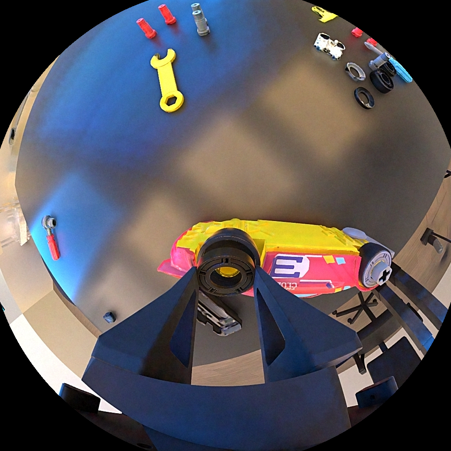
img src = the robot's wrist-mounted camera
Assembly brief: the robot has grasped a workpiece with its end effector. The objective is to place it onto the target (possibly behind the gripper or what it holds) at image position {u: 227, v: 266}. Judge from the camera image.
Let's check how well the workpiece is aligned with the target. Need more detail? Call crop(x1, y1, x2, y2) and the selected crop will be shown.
crop(180, 220, 280, 320)
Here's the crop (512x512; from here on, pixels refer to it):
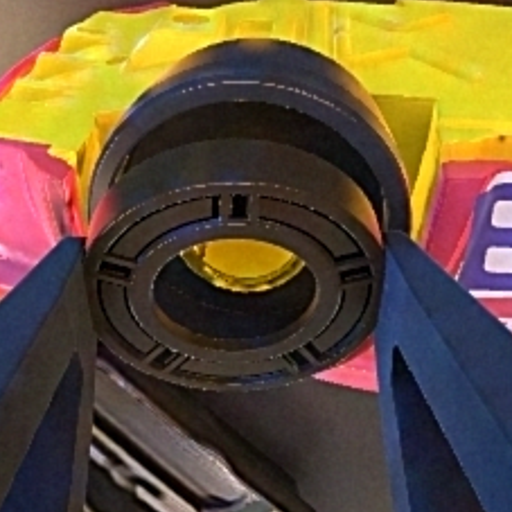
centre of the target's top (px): (243, 234)
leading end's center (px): (233, 253)
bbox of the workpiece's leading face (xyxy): [87, 137, 379, 344]
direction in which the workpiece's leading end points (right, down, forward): [-0.01, -0.49, 0.87]
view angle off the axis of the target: 31°
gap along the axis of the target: 8.4 mm
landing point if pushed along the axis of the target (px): (240, 222)
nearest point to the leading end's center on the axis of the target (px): (236, 266)
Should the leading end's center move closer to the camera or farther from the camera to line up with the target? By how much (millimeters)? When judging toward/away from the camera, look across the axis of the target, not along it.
farther, 1.9 mm
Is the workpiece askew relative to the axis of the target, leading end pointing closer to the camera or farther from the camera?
closer
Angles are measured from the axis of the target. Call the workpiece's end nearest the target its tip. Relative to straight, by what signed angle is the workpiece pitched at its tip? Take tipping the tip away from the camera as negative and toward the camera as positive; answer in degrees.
+12°
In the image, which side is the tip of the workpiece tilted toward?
Left
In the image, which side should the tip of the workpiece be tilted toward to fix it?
Right
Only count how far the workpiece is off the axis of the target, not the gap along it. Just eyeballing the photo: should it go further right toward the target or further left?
It should go further right.
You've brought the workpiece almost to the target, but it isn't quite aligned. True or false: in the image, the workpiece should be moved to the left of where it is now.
False
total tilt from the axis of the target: 15°
